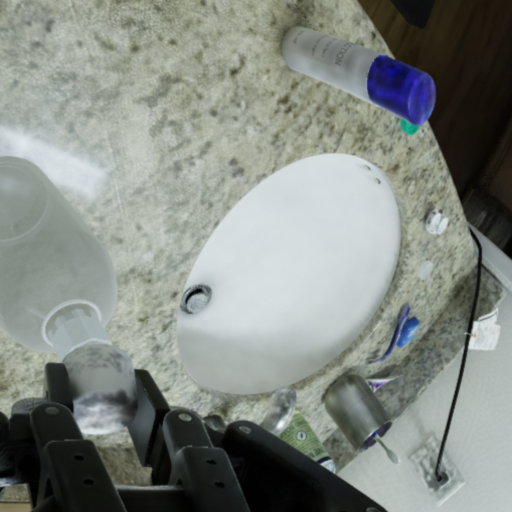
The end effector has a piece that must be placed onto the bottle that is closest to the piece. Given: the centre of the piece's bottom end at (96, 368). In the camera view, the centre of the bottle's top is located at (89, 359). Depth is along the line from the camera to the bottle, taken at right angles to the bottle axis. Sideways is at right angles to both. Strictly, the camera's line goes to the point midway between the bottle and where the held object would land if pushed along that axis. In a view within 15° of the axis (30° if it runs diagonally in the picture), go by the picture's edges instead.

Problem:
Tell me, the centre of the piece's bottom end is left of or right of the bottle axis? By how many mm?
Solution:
1.0 mm right
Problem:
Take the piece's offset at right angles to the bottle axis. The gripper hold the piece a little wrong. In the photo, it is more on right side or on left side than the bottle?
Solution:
Right side
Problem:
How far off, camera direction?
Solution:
2.6 mm too close to the camera.
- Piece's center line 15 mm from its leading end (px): (99, 400)
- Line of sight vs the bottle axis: 49 degrees
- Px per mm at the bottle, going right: 2.5
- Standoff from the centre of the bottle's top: 8.1 mm
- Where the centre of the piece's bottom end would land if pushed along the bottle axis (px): (89, 354)
